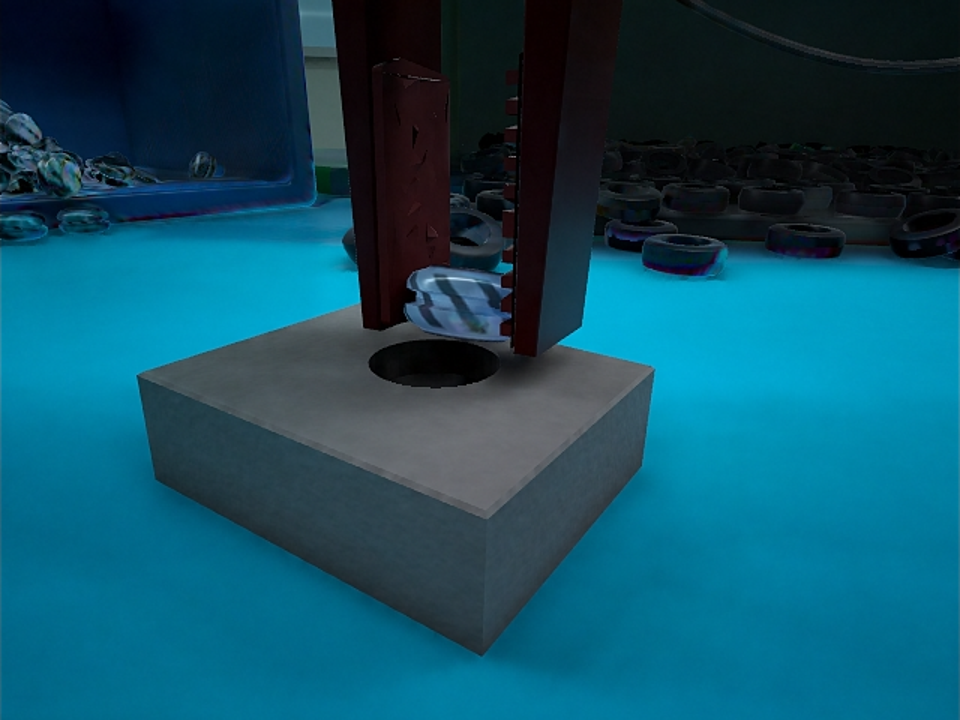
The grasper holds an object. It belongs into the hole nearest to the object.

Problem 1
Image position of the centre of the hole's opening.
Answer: [434, 361]

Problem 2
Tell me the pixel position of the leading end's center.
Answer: [463, 336]

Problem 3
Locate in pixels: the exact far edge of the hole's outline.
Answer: [436, 339]

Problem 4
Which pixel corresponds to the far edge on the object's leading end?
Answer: [461, 332]

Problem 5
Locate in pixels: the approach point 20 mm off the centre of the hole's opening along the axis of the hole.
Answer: [435, 251]

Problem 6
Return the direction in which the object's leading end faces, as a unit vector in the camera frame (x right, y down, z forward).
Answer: [-0.13, 0.99, 0.11]

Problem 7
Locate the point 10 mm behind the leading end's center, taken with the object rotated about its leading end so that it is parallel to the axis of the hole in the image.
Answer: [464, 282]

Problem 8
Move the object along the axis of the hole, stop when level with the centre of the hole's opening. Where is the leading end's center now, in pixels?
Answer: [463, 358]

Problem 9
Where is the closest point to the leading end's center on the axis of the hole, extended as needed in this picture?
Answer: [434, 338]

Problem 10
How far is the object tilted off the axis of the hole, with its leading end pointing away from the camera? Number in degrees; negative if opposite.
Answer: -15

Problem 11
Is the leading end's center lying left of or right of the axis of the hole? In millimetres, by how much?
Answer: right, 5 mm

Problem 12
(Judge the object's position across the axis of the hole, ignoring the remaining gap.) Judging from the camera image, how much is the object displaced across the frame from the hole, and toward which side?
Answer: 5 mm toward the right

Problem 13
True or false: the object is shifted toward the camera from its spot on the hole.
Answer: False

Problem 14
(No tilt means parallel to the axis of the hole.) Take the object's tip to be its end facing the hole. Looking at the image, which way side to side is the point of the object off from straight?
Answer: Left

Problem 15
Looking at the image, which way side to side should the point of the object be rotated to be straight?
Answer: Right
